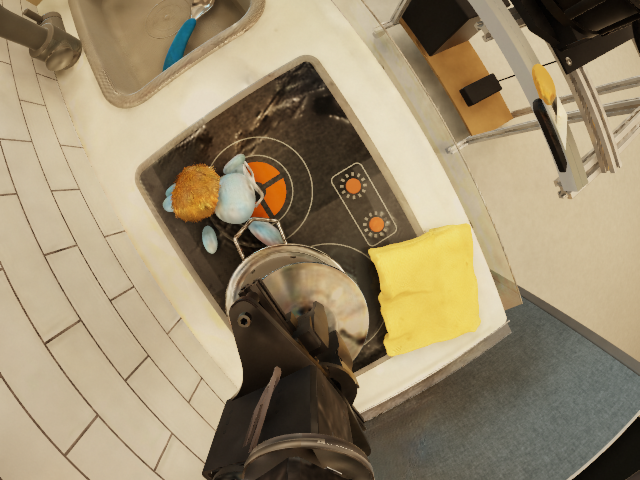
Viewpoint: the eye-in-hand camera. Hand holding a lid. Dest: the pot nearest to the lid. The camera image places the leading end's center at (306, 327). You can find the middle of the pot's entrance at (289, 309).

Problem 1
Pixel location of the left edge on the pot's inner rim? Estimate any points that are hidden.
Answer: (233, 304)
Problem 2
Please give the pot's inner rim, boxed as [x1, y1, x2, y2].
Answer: [233, 253, 346, 358]
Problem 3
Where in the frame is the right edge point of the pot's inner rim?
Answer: (347, 313)
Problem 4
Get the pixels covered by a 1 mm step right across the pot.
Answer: 1.3
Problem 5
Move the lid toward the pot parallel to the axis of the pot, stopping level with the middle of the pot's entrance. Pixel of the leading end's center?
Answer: (306, 300)
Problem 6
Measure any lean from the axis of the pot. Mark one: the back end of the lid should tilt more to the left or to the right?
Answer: left
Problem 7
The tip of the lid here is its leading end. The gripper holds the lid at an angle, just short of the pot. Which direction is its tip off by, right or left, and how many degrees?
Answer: Left, 10 degrees
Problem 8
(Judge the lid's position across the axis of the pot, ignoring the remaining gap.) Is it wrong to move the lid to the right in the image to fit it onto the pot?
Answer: Yes
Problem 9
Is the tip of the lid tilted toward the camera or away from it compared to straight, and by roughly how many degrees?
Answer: Away from the camera, 7°
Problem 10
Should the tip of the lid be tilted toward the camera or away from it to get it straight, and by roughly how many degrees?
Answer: Toward the camera, 7°
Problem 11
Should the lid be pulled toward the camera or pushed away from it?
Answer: pushed
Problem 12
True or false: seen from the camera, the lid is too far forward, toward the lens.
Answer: True
